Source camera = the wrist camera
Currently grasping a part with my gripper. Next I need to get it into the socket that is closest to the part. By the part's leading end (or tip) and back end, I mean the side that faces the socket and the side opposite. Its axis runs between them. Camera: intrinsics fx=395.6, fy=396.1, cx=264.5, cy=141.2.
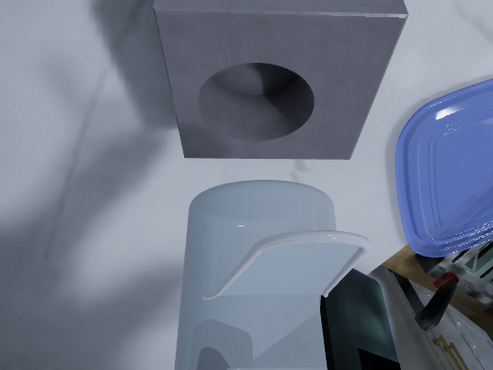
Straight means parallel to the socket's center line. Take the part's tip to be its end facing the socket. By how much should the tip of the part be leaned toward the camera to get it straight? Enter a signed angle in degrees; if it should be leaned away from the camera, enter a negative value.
-9.2°
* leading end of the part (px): [261, 202]
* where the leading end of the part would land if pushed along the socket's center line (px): [259, 92]
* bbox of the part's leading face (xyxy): [191, 176, 331, 221]
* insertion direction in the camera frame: [-0.02, -0.81, 0.59]
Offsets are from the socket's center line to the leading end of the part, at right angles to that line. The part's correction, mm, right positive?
-1.6 mm
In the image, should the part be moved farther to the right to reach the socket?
No
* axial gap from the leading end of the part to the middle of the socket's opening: 0.0476 m
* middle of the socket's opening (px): [255, 106]
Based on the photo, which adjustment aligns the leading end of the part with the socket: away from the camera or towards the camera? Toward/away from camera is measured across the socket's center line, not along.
away
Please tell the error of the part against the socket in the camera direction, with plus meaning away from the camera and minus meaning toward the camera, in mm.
-8.1 mm
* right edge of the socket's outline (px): [314, 105]
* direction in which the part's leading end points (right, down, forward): [-0.02, -0.89, 0.45]
